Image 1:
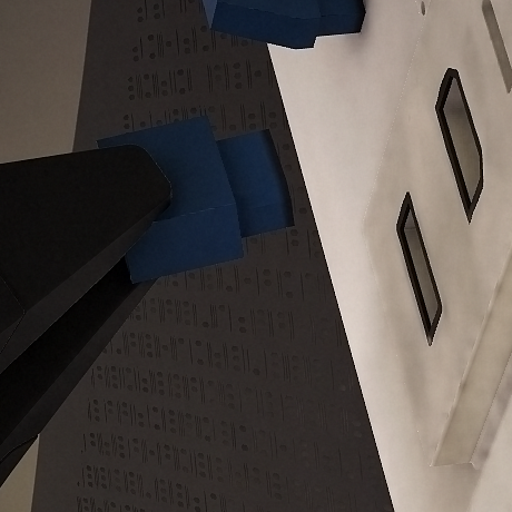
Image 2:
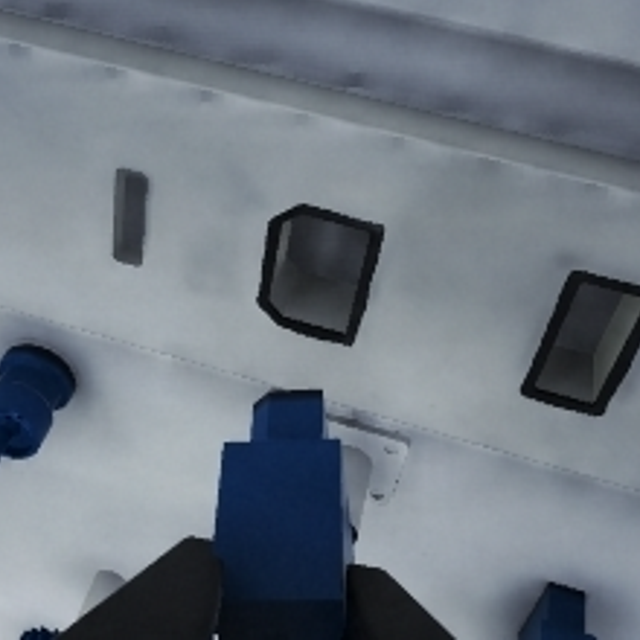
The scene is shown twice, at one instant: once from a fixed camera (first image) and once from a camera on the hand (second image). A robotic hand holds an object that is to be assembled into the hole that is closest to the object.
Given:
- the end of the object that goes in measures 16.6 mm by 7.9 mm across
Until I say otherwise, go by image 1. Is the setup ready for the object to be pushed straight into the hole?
No. Swing the object's back end 7.4° up in the image and 9.0° closer to the camera, pivoting on its leading end. Twist it 14.5° clockwise, as seen from its back end. Move the object 2.5 mm up in the image and 2.8 mm closer to the camera. Then guide it straight in.
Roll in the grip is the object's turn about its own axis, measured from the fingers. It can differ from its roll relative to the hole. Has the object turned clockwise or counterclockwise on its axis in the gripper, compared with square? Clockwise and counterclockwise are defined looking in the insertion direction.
counterclockwise
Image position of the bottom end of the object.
(280, 173)
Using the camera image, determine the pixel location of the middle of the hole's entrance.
(460, 138)
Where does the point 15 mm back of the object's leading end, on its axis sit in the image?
(187, 194)
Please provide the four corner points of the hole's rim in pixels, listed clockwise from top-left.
(452, 66), (483, 168), (468, 211), (438, 109)
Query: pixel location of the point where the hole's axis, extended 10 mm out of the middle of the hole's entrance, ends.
(400, 144)
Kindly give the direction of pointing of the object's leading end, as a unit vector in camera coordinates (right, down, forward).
[0.96, -0.23, 0.15]
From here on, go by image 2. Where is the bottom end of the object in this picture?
(294, 440)
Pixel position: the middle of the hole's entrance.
(315, 275)
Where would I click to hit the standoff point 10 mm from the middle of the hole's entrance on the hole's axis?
(299, 324)
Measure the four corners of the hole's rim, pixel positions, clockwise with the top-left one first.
(283, 209), (371, 232), (345, 337), (265, 315)
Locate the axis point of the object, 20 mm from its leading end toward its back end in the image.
(289, 599)
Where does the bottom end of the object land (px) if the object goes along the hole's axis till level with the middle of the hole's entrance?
(342, 279)
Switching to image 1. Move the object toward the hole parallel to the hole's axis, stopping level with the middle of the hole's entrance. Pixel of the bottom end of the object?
(457, 155)
